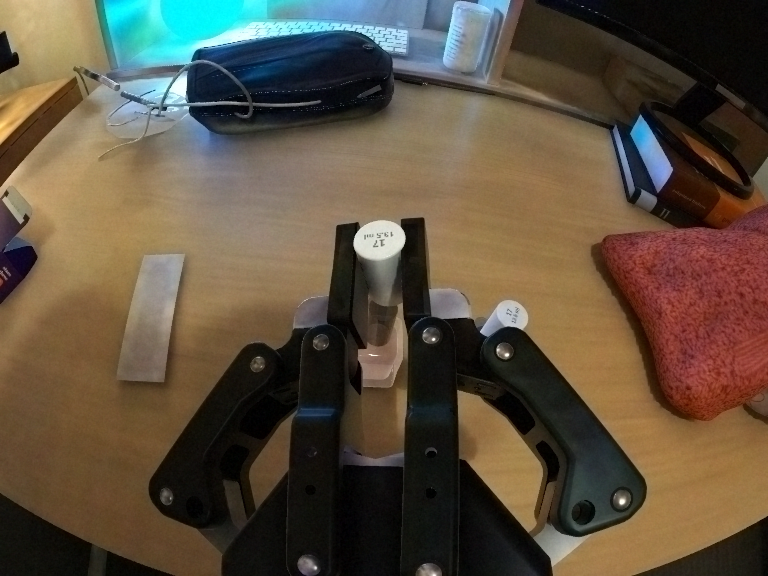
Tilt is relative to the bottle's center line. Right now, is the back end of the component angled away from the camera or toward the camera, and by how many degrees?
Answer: Toward the camera, 4 degrees
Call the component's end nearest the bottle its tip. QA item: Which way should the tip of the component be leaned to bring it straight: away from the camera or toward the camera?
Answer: The tip should be leaned 4° toward the camera.
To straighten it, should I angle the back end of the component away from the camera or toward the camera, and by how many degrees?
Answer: Away from the camera, 4 degrees
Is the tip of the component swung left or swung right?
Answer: It's swung right.
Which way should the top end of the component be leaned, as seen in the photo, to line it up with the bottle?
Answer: Right
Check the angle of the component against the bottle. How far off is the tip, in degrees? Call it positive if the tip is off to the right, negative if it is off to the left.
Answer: +14°
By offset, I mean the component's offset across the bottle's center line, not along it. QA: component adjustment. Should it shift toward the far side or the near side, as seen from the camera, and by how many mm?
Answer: Far side, 7 mm
